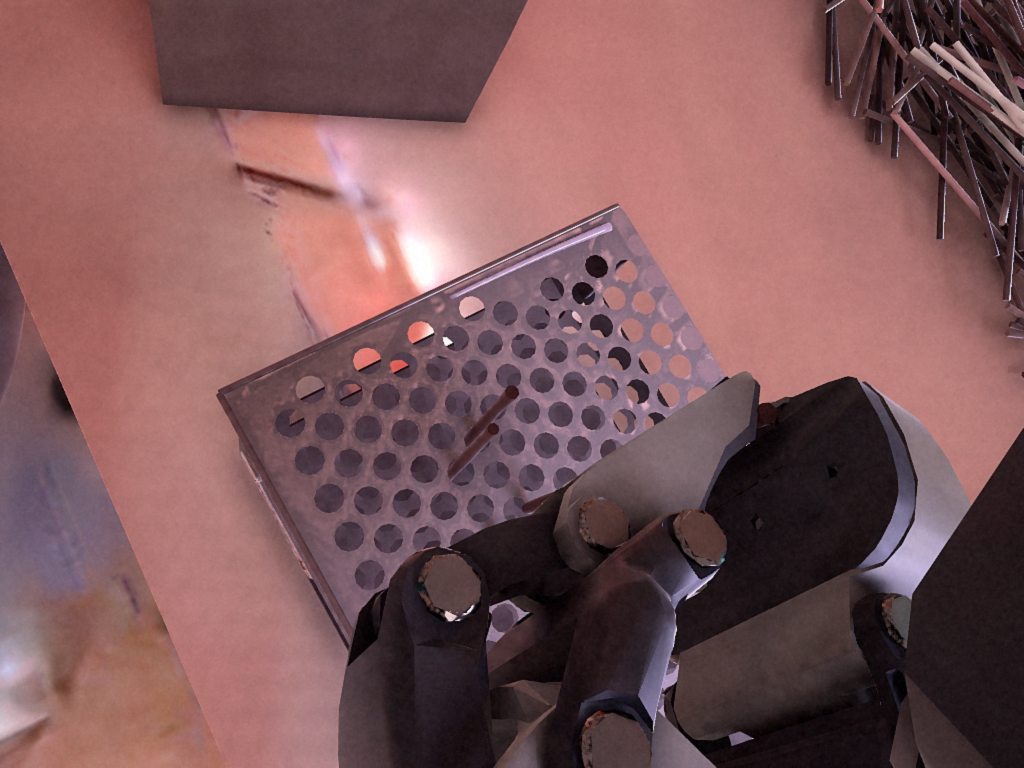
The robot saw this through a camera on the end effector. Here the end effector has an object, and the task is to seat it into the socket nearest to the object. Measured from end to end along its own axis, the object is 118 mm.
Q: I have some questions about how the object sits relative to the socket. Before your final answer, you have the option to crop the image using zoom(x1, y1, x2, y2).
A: zoom(470, 450, 570, 550)
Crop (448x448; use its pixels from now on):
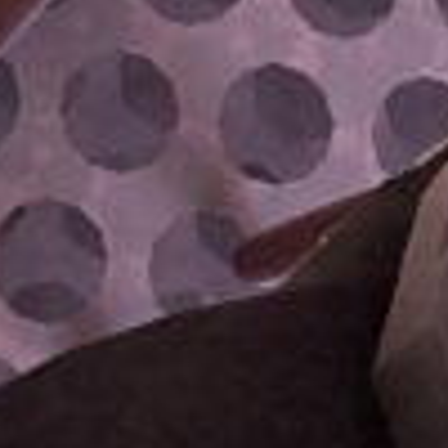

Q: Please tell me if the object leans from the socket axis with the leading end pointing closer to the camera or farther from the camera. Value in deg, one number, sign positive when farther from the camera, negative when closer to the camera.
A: -2

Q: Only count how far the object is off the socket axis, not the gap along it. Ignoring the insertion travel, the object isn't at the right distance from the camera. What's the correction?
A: Bring it closer to the camera.

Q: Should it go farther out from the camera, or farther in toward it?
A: Farther in toward the camera, 3 mm.
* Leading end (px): (256, 262)
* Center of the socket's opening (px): (207, 273)
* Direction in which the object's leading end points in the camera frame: [-0.31, 0.27, 0.91]
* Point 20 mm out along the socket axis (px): (305, 234)
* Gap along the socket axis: 1 mm
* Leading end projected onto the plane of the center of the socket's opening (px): (251, 264)
